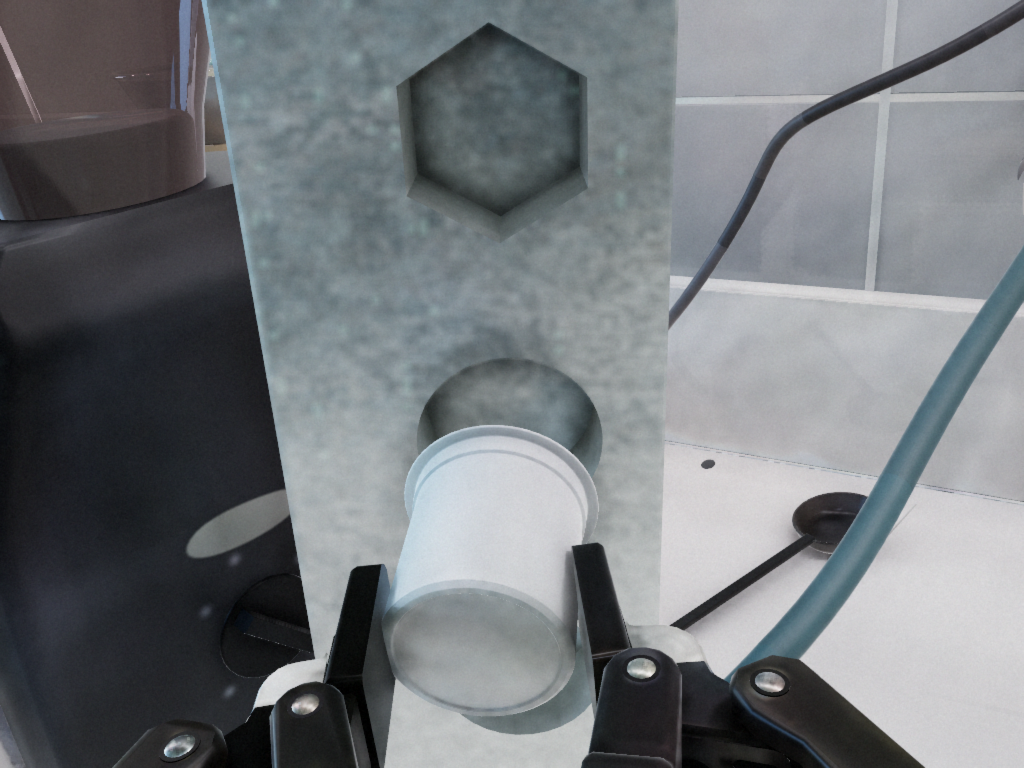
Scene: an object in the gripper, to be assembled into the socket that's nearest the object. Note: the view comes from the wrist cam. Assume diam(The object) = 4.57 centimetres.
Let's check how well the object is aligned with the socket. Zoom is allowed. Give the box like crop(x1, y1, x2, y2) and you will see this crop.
crop(170, 208, 730, 768)
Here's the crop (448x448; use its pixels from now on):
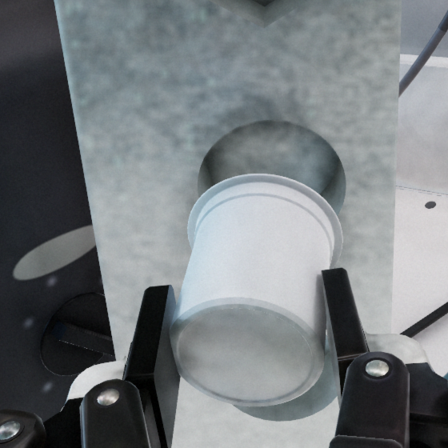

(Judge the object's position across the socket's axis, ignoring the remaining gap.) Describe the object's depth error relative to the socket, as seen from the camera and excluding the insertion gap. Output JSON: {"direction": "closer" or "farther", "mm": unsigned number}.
{"direction": "farther", "mm": 6.4}

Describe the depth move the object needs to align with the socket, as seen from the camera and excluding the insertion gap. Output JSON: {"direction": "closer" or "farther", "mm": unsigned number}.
{"direction": "closer", "mm": 6.4}

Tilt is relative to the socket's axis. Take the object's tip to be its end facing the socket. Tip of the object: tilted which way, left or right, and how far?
6° to the right

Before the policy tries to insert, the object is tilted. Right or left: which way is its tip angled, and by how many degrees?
Right, 6 degrees

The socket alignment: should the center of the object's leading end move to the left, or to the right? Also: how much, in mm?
Right, 1.9 mm

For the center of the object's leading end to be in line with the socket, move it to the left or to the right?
Right

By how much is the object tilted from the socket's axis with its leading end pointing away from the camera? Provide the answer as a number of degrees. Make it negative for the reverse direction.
-8

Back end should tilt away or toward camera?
toward

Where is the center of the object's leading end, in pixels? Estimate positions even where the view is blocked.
(265, 234)

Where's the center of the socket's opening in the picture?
(271, 188)

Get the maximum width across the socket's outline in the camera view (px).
148 px

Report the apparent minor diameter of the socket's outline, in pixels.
130 px

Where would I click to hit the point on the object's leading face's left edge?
(188, 229)

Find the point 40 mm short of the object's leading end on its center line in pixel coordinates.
(247, 339)

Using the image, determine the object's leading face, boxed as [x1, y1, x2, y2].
[188, 171, 342, 291]

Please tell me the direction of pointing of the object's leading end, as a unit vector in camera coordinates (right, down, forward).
[0.10, -0.53, 0.84]

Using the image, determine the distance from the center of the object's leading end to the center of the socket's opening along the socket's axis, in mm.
17.2 mm

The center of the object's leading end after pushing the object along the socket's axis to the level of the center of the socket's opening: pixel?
(265, 206)
